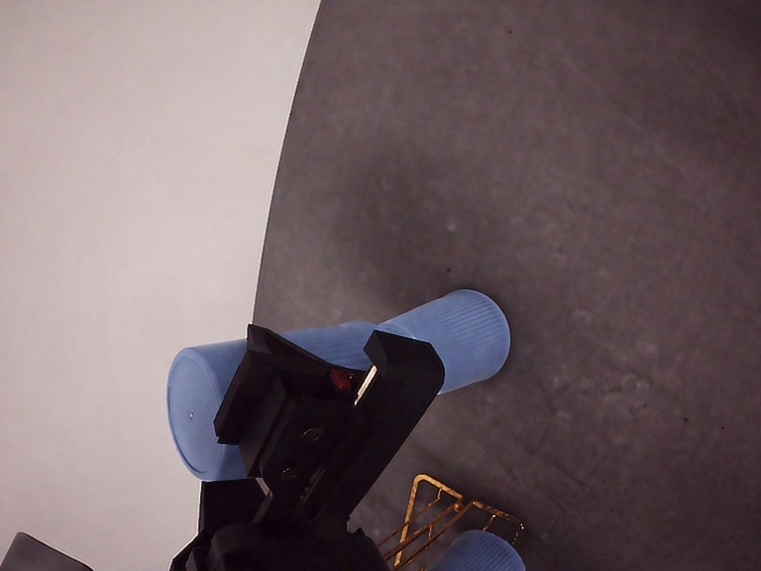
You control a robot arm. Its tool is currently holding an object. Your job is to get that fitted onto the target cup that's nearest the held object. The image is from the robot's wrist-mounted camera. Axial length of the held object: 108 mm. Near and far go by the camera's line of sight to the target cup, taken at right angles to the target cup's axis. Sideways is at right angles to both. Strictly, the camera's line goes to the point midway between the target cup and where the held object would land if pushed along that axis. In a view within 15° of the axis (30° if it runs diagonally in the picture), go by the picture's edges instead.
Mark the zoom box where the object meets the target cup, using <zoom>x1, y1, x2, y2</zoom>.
<zoom>140, 151, 560, 571</zoom>
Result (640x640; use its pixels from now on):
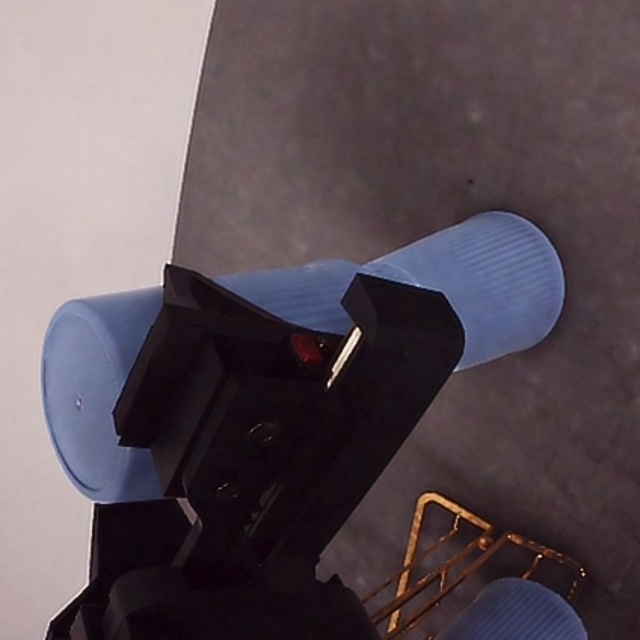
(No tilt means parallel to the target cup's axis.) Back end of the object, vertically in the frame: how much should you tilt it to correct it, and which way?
7°, down
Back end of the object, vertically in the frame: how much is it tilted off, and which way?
7°, up
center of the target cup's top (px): x=383, y=325
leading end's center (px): x=332, y=366
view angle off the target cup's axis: 42°
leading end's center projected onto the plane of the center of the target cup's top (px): x=393, y=342
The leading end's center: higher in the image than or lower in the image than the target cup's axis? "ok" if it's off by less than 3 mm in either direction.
lower
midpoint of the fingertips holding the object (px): x=148, y=357
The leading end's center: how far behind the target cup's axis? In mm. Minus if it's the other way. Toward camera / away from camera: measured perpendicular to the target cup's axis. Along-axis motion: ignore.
-2.3
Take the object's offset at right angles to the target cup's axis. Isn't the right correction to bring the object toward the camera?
No
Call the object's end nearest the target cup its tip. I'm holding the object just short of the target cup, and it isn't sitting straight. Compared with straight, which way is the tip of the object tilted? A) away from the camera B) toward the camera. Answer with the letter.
A
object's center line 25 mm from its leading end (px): x=287, y=373
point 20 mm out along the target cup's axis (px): x=352, y=336
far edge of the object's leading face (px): x=263, y=387
